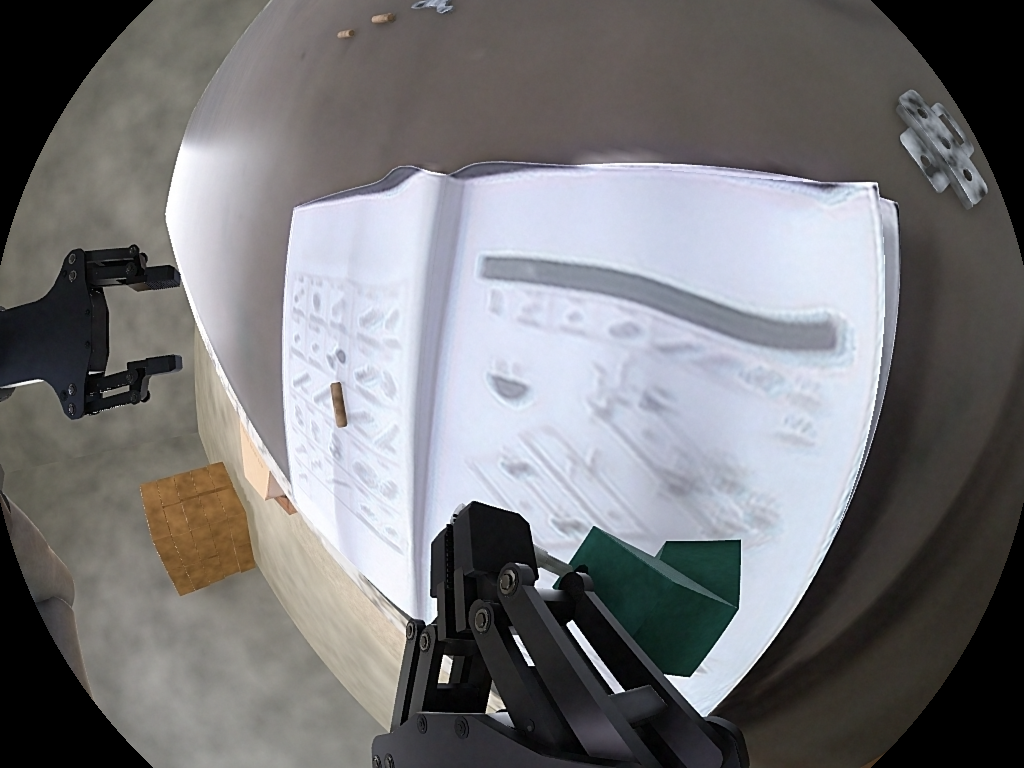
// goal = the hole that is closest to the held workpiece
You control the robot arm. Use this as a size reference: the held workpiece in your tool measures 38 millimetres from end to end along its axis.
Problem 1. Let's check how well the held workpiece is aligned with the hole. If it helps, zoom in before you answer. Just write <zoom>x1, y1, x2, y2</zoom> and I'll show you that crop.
<zoom>510, 520, 610, 620</zoom>
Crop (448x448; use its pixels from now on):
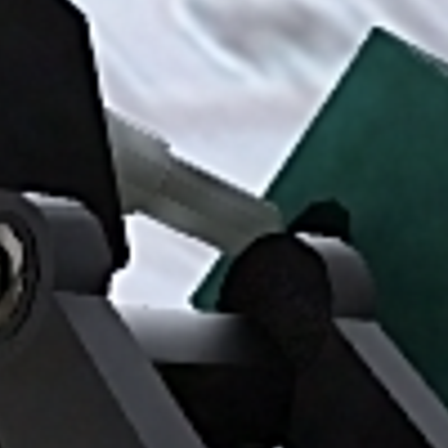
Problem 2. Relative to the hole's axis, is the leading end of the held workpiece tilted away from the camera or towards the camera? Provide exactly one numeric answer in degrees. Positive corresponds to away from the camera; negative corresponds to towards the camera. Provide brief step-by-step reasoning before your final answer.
Leading end at x=258, y=232
10 mm back along its center line: x=139, y=175
If it were straight, that would be at x=139, y=178
The difference has a component of 1.5 px away from the camera
At about 7.9 px/mm, that's 1.5 / 7.9 = 0.2 mm
Its tail end leans asin(0.2 / 10) = 1° that way, so its leading end points towards the camera
=> -1
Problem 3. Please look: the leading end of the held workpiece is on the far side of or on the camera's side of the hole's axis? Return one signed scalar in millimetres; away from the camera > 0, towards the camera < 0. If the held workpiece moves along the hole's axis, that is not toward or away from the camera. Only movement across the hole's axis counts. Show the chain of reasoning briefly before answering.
Leading end at x=258, y=232, hole at x=311, y=251
Gap along the axis ≈ 2.7 mm
Pushed straight in, it lands at x=289, y=246
Its miss has a component of 21.8 px away from the camera
Scale that way ≈ 8.82 px/mm
Offset = 21.8 / 8.82 = 2.5 mm
=> 2.5
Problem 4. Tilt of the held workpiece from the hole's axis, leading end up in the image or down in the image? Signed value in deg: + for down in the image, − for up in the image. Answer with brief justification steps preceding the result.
Leading end at x=258, y=232
10 mm back along its center line: x=139, y=175
If it were straight, that would be at x=139, y=178
The difference has a component of 2.9 px up in the image
At about 15.59 px/mm, that's 2.9 / 15.59 = 0.2 mm
Its tail end leans asin(0.2 / 10) = 1° that way, so its leading end points down in the image
=> 1
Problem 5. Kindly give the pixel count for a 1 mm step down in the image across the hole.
15.1
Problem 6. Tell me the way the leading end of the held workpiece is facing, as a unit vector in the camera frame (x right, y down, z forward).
[0.81, 0.57, 0.18]
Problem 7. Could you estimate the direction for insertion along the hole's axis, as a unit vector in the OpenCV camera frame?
[0.81, 0.56, 0.20]
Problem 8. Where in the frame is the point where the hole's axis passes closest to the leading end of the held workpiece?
x=279, y=238
